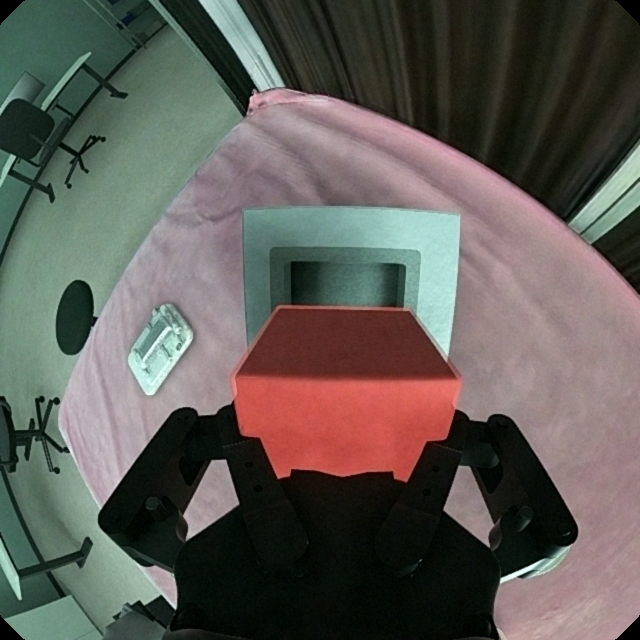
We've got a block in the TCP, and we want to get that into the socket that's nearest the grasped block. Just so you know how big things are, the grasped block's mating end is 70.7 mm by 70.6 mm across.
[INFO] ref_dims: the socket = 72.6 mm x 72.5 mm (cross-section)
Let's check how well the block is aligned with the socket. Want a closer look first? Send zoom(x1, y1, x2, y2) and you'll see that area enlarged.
zoom(200, 190, 490, 480)
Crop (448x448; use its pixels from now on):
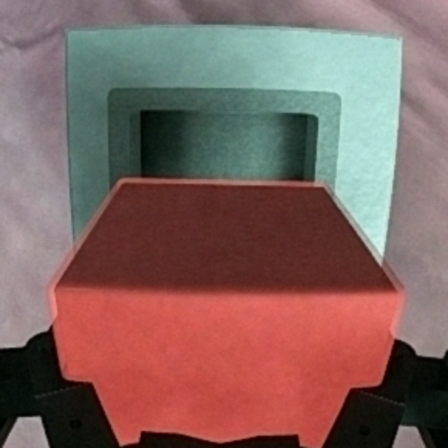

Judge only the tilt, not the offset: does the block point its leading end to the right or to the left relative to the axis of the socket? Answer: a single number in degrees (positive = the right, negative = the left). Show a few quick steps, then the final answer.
Leading end at [220, 274]
50 mm back along its center line: [219, 364]
If it were straight, that would be at [218, 353]
The difference has a component of 1.5 px to the right
At about 3.88 px/mm, that's 1.5 / 3.88 = 0.4 mm
Its rear end leans asin(0.4 / 50) = 0° that way
Final answer: 0

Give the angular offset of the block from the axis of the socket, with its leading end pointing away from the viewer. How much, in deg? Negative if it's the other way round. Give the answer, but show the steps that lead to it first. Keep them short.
If it were straight, the block would be seen about 24° from end-on
It's seen about 29° from end-on
Its rear end leans 29 - 24 = 5° away from the viewer, so its leading end points toward the viewer
Final answer: -5

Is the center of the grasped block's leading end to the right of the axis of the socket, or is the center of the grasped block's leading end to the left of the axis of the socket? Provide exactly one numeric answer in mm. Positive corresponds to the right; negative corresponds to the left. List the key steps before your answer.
Leading end at [220, 274], socket at [222, 203]
Gap along the axis ≈ 25.7 mm
Pushed straight in, it lands at [221, 248]
Its miss has a component of 0.1 px to the left
Scale that way ≈ 2.51 px/mm
Offset = 0.1 / 2.51 = 0.0 mm
Final answer: 0.0

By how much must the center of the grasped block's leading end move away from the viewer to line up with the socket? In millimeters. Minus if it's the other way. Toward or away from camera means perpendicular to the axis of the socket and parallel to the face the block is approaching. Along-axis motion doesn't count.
-18.7

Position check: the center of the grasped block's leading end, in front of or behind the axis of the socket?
Behind
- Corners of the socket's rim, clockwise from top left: [129, 109], [318, 114], [304, 288], [133, 283]
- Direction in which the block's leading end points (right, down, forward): [0.07, -0.33, 0.94]
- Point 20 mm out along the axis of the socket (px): [221, 218]
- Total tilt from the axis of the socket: 4°
